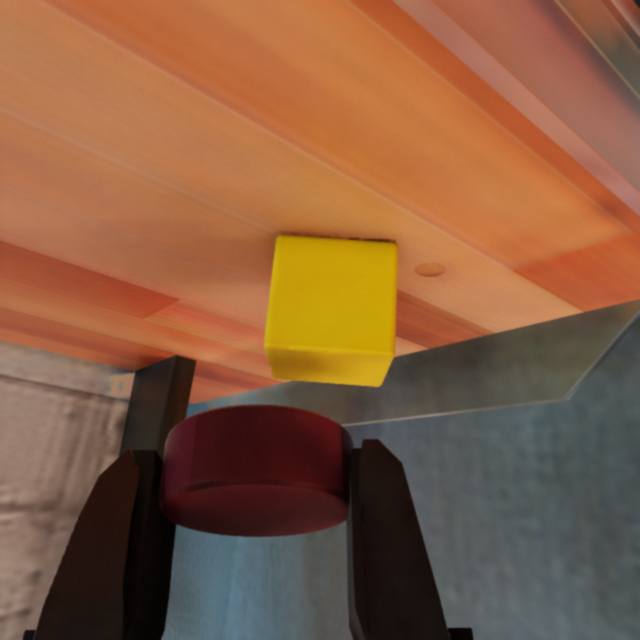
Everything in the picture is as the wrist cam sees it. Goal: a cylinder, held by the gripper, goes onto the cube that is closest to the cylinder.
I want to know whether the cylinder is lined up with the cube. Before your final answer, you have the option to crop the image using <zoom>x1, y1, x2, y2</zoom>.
<zoom>50, 250, 440, 640</zoom>
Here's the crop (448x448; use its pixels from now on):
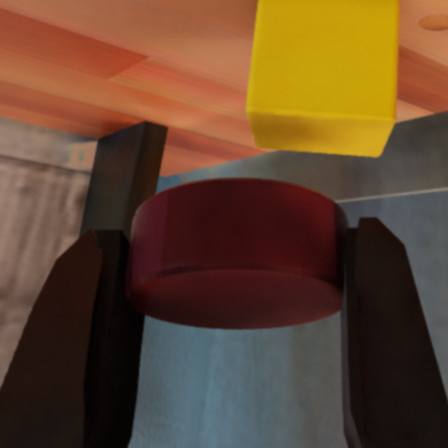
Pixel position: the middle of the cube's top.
[319, 137]
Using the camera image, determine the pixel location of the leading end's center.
[242, 219]
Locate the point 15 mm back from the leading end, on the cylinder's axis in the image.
[239, 295]
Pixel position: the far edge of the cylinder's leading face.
[245, 254]
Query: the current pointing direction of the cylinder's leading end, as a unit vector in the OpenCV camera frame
[-0.02, -0.83, 0.56]
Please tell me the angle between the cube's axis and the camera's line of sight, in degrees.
75°
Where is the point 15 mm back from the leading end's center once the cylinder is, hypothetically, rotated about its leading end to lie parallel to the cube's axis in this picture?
[233, 298]
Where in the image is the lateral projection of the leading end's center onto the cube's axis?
[312, 228]
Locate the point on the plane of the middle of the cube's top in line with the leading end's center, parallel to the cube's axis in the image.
[252, 127]
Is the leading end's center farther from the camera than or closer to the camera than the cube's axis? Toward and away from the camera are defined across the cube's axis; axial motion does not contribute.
Closer
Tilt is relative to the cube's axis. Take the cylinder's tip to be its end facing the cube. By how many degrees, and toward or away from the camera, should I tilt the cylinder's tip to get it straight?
14 degrees, toward the camera.
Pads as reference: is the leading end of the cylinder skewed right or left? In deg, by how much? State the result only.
0°
